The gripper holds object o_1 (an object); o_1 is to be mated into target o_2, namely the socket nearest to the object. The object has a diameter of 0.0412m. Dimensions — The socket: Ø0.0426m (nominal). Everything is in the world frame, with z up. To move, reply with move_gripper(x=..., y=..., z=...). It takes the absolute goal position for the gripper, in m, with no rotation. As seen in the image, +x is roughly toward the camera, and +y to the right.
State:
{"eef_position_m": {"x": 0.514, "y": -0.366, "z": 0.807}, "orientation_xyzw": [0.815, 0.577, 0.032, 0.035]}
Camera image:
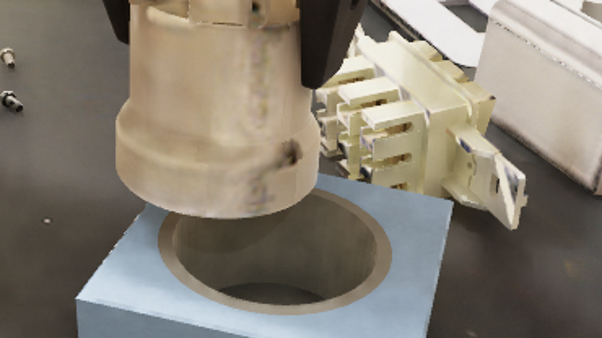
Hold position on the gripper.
move_gripper(x=0.514, y=-0.366, z=0.807)
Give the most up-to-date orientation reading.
[0.815, 0.577, 0.032, 0.035]
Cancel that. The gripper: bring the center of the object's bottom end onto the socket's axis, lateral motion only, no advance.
move_gripper(x=0.523, y=-0.353, z=0.807)
